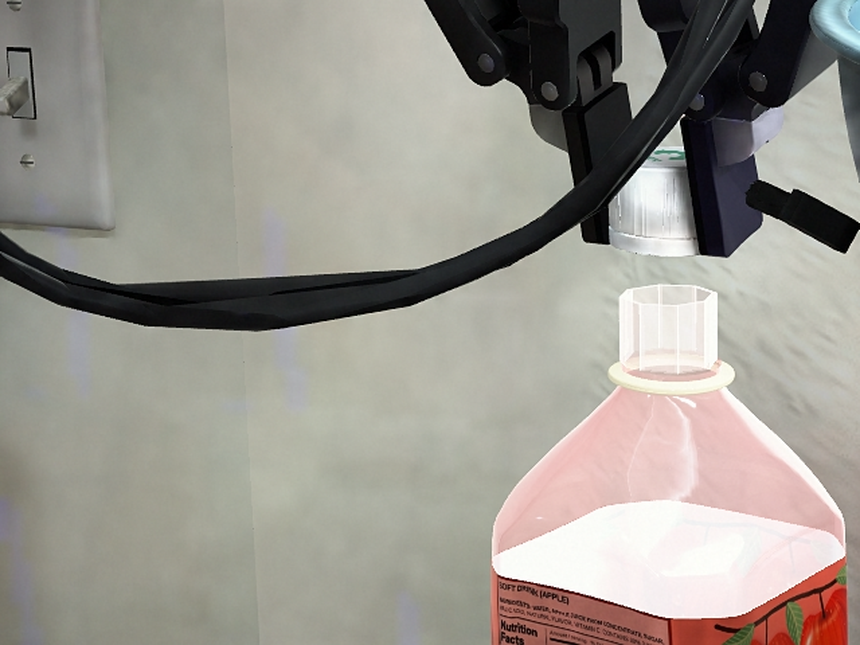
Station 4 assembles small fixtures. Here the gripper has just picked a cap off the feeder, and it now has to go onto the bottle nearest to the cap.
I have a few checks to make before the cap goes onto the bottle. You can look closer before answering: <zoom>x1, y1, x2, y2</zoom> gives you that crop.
<zoom>540, 130, 750, 340</zoom>
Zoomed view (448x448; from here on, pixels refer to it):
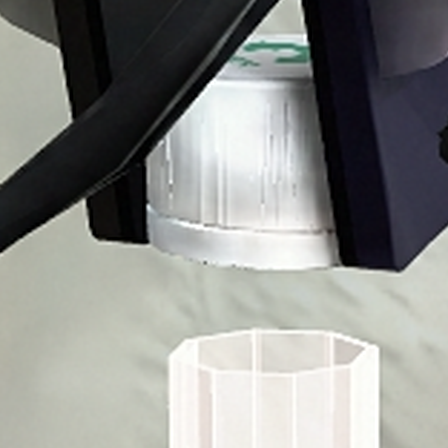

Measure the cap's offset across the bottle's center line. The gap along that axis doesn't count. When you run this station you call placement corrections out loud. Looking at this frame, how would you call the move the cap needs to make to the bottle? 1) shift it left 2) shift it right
1

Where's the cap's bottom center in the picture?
[280, 244]

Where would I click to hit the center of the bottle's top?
[273, 351]

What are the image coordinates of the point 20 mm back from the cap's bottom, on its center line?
[276, 81]

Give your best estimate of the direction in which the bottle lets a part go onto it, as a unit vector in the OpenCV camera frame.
[0.03, 0.97, 0.24]

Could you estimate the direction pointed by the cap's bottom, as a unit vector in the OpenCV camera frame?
[0.04, 0.97, 0.24]

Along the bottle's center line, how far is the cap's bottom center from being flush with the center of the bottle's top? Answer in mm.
12.3 mm

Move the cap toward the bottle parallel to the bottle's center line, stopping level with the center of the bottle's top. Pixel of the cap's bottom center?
[281, 344]

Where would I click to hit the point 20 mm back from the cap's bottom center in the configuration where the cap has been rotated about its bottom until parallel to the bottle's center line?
[278, 81]
